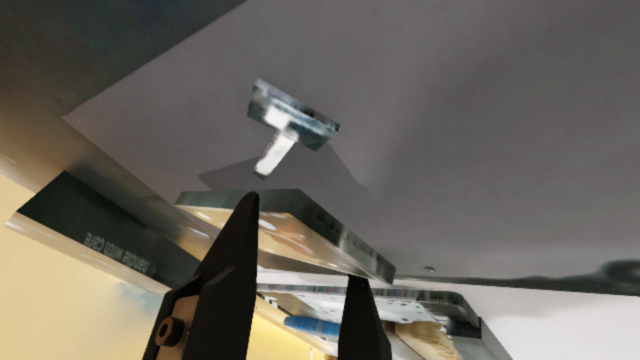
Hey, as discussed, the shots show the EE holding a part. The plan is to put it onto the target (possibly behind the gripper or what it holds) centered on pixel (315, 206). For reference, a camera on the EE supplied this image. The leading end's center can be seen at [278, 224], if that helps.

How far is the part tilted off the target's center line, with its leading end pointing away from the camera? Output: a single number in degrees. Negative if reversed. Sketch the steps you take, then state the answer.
If it were straight, the part would be seen about 65° from end-on
It's seen about 78° from end-on
Its tail end leans 78 - 65 = 13° away from the camera, so its leading end points towards the camera
Answer: -13

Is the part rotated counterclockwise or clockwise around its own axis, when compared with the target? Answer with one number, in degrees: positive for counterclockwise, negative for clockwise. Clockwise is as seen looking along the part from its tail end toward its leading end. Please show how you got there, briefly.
Across its leading end, its midline runs from [218, 187] to [320, 251]
Matched to the target, that would run from [222, 187] to [316, 250]
So it's rolled about 4° counterclockwise
Answer: 4

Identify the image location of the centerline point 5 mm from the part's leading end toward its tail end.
[273, 234]

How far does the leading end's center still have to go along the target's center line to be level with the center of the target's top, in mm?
16.7 mm

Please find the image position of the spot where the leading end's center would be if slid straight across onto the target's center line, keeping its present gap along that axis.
[305, 234]

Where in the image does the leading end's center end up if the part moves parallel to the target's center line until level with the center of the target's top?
[290, 197]
